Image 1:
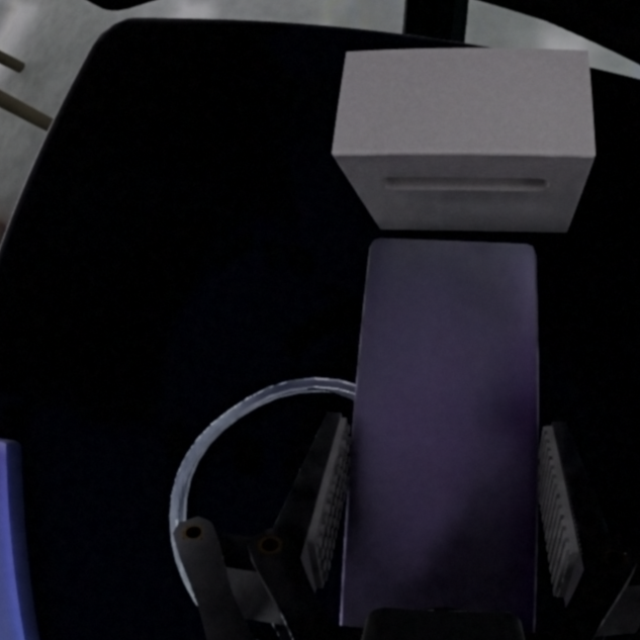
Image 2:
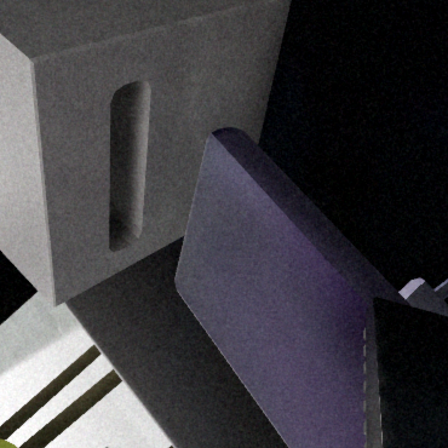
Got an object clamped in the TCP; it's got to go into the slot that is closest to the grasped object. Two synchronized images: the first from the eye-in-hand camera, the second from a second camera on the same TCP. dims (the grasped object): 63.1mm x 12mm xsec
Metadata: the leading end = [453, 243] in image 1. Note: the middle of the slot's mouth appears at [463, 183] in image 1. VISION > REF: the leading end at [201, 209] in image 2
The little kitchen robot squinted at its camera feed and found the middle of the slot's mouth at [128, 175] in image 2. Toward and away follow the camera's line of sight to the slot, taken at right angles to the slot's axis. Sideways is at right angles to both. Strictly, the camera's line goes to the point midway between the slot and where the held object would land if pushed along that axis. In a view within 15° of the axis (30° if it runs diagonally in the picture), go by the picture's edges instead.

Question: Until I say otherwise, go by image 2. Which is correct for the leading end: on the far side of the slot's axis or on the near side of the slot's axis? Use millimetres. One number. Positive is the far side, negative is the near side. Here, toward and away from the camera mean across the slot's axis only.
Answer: +9.4

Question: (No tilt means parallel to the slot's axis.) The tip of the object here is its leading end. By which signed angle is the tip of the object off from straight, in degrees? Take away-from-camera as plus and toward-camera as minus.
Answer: +7°

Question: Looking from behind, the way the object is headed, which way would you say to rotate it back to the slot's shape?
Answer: Counterclockwise.

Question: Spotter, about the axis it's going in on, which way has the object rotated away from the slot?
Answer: Clockwise

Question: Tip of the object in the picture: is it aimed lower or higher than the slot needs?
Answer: higher

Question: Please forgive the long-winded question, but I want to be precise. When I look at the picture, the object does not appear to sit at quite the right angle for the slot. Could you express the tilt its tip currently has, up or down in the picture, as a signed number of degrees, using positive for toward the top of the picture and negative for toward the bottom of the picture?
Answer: +8°

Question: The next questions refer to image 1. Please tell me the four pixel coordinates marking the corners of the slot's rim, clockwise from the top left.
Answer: [376, 177], [550, 178], [547, 191], [382, 189]

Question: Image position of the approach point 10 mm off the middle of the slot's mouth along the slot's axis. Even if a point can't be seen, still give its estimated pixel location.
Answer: [462, 209]

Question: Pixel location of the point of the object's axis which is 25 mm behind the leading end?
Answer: [450, 304]

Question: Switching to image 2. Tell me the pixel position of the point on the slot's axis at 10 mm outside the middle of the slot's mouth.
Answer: [150, 195]

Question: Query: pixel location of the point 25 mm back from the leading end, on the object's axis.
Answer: [247, 266]

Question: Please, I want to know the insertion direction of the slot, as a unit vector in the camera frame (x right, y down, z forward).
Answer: [-0.73, -0.59, 0.33]

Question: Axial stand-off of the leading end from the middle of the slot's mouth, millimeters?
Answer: 20.2 mm

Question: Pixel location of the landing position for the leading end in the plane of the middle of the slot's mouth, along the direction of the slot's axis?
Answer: [157, 171]

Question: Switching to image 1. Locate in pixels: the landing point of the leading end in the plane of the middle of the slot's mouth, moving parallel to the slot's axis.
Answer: [455, 194]
